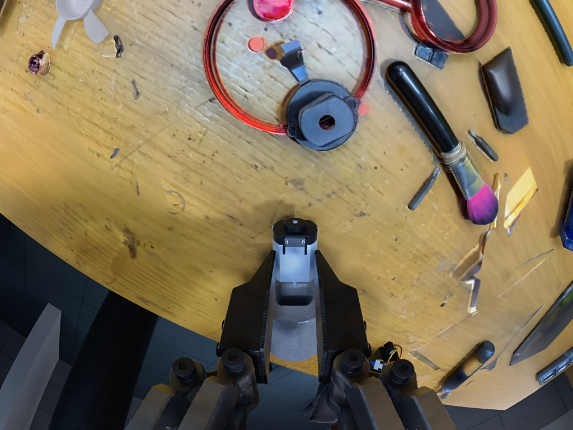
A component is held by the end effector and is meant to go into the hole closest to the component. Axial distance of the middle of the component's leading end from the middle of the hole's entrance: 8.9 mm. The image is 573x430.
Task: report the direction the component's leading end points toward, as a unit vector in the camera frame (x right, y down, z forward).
[0.01, 0.90, 0.43]

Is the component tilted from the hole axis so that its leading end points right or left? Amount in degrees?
0.9° left

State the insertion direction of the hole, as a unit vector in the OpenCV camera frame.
[0.02, 0.84, 0.54]

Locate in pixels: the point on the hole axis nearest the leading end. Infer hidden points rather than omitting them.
(293, 282)

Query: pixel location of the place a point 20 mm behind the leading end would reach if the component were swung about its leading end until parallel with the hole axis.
(294, 256)

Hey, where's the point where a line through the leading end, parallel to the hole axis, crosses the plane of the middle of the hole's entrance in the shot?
(294, 298)

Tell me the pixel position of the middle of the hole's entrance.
(293, 294)

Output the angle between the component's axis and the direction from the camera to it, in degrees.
50.8

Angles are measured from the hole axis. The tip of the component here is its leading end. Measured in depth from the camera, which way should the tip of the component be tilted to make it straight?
Away from the camera

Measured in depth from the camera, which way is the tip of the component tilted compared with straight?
Toward the camera

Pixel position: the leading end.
(294, 286)

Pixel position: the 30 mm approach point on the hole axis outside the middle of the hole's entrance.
(293, 250)

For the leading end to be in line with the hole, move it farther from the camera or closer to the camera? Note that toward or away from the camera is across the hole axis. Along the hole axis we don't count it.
farther

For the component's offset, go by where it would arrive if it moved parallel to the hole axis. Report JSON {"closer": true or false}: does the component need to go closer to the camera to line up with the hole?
{"closer": false}

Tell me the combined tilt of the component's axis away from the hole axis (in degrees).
7.4
